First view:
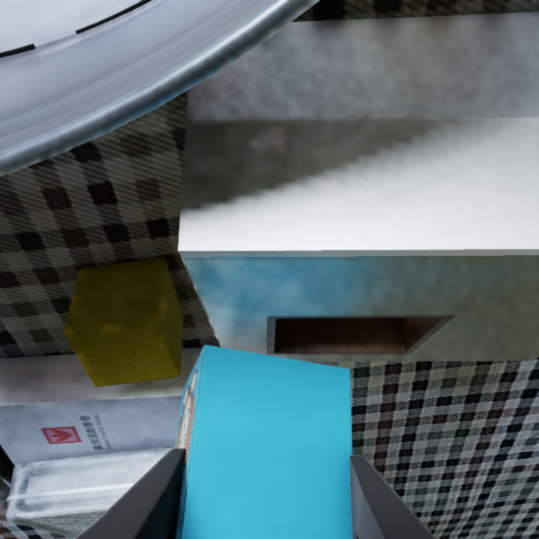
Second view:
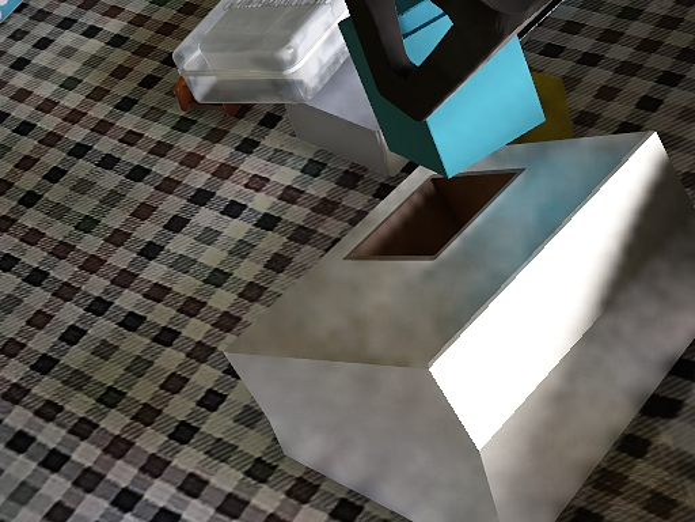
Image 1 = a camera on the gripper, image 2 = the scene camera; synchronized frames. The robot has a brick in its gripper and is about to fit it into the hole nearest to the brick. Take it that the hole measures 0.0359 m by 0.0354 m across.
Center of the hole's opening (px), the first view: [348, 337]
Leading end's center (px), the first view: [260, 379]
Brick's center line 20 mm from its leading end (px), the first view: [253, 469]
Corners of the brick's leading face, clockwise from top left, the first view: [202, 343], [351, 367], [304, 407], [182, 389]
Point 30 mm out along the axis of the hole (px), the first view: [355, 470]
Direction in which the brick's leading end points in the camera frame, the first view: [0.06, -0.86, 0.51]
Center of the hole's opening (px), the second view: [432, 214]
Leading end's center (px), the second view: [466, 136]
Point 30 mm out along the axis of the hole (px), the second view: [376, 118]
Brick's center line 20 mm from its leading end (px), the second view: [442, 69]
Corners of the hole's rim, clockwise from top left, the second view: [348, 257], [431, 178], [519, 171], [434, 255]
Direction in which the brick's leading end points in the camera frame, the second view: [0.34, 0.82, 0.46]
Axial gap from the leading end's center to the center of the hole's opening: 10.1 mm
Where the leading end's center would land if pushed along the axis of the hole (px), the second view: [483, 167]
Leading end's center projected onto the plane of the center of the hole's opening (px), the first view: [260, 337]

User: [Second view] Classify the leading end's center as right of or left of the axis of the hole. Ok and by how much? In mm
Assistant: 17.7 mm right

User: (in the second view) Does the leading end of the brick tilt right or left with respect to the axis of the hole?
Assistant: Left

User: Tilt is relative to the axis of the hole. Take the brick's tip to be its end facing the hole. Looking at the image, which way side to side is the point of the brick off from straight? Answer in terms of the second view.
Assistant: Left

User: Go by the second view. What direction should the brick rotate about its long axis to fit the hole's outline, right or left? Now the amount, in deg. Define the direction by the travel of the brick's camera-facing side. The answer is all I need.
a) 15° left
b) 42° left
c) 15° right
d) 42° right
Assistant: c

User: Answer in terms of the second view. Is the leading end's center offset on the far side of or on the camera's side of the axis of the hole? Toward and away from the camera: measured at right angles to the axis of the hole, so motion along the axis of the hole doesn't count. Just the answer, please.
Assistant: Far side

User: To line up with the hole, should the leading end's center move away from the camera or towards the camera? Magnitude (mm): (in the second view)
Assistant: 11.7 mm towards

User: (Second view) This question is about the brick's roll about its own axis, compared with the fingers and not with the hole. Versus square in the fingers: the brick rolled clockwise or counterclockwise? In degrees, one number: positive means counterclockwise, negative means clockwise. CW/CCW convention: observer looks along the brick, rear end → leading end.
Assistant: -15

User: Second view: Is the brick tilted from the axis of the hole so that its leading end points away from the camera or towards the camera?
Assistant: Away

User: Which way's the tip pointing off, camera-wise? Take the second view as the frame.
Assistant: Away from the camera.
